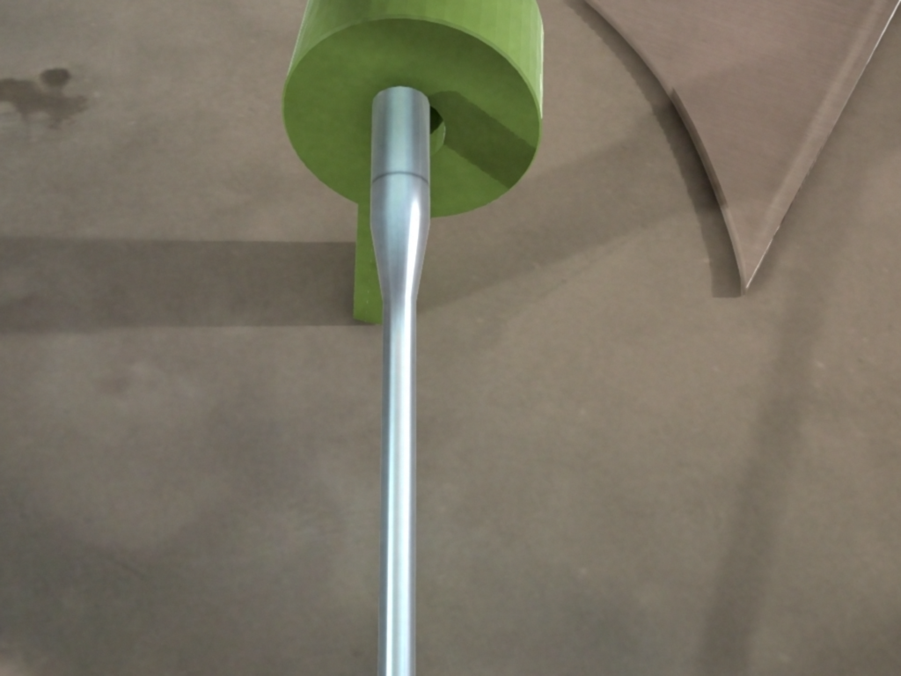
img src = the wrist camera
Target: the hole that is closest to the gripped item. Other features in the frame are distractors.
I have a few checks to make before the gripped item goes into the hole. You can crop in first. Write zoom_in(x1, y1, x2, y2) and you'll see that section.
zoom_in(150, 0, 550, 400)
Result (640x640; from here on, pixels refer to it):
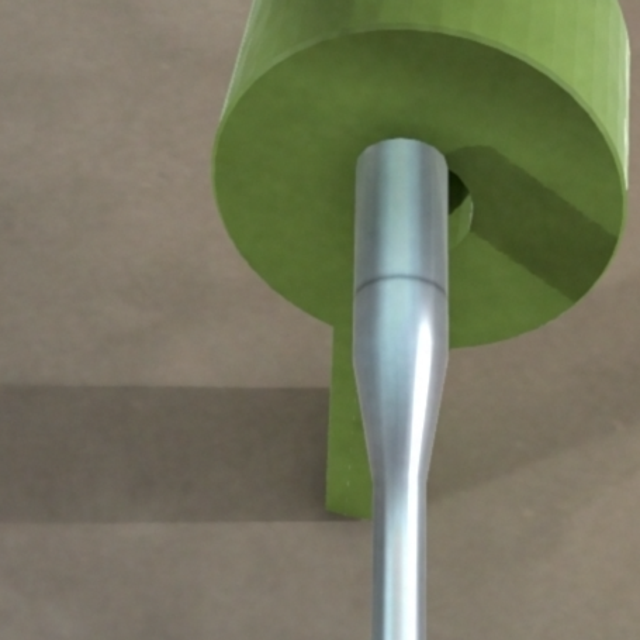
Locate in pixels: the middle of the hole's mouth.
(418, 208)
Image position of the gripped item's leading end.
(401, 166)
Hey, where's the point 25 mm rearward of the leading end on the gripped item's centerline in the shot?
(400, 328)
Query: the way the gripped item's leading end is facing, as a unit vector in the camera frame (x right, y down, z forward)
[0.00, -0.97, 0.24]
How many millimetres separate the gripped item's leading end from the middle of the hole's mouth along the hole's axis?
5.0 mm
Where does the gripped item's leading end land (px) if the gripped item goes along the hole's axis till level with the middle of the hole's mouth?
(405, 143)
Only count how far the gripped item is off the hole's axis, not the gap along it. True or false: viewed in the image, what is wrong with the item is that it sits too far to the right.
False
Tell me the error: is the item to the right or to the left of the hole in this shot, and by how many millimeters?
To the left, 3.4 millimeters
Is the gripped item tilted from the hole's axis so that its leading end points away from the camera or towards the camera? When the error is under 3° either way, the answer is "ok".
towards
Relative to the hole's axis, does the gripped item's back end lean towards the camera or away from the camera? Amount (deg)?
20° away
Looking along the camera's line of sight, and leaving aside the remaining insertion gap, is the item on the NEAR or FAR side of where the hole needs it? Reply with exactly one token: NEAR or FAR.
NEAR
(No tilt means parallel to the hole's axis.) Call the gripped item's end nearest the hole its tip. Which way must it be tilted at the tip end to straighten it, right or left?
right
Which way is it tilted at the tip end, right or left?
left
